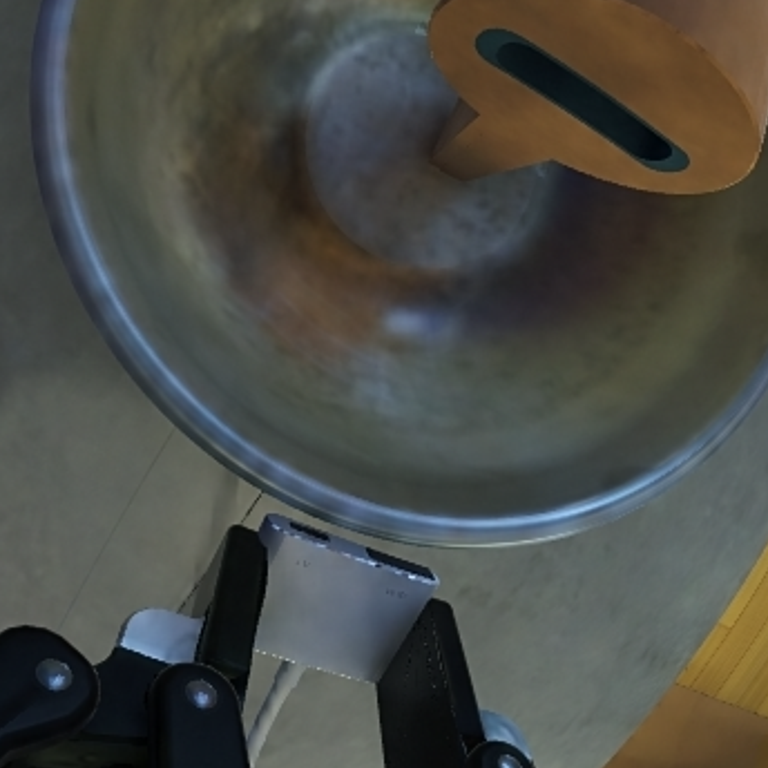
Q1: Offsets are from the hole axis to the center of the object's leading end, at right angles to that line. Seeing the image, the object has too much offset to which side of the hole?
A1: The left
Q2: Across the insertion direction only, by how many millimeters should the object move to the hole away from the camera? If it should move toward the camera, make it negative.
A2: -7.4 mm
